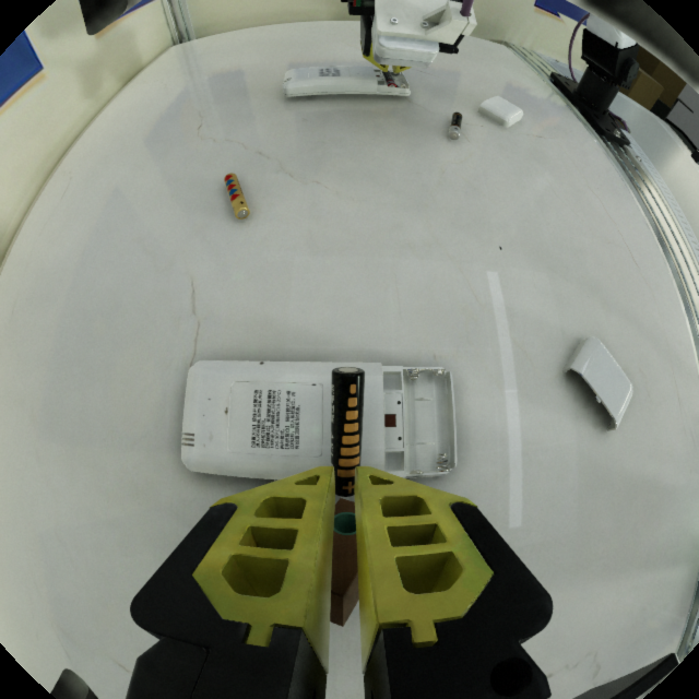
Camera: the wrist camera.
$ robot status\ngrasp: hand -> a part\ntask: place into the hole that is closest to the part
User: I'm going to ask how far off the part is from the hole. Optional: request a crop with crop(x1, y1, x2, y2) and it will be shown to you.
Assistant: crop(220, 380, 440, 600)
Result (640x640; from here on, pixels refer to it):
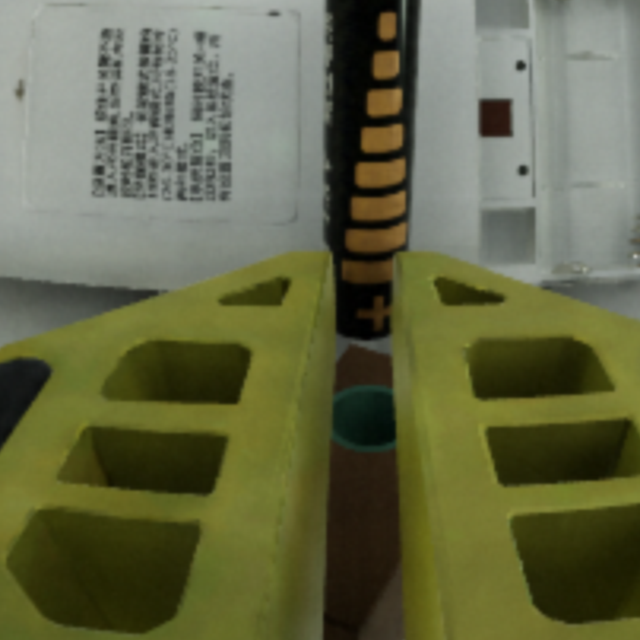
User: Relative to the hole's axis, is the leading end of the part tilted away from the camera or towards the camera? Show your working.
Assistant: If it were straight, the part would be seen about 50° from end-on
It's seen about 54° from end-on
Its back end leans 54 - 50 = 4° away from the camera, so its leading end points towards the camera
Answer: towards
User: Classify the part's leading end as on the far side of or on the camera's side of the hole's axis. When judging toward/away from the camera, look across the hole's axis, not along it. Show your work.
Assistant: Leading end at (364, 325), hole at (370, 417)
Gap along the axis ≈ 19.3 mm
Pushed straight in, it lands at (363, 432)
Its miss has a component of 14.8 px towards the camera
Scale that way ≈ 5.13 px/mm
Offset = 14.8 / 5.13 = 2.9 mm
Answer: camera's side
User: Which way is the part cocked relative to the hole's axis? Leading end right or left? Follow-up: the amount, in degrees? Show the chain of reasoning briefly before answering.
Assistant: Leading end at (364, 325)
30 mm back along its center line: (370, 100)
If it were straight, that would be at (366, 108)
The difference has a component of 4.0 px right
At about 9.29 px/mm, that's 4.0 / 9.29 = 0.4 mm
Its back end leans asin(0.4 / 30) = 1° that way, so its leading end points left
Answer: left, 1°
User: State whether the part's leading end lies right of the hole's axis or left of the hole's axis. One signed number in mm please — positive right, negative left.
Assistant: -0.9
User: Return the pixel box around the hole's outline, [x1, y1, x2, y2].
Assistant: [329, 390, 410, 446]
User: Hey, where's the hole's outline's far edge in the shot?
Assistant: (370, 390)
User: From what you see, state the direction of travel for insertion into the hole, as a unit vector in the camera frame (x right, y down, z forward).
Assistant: [-0.01, 0.97, 0.24]
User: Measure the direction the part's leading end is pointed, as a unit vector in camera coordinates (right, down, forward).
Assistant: [-0.03, 0.98, 0.17]
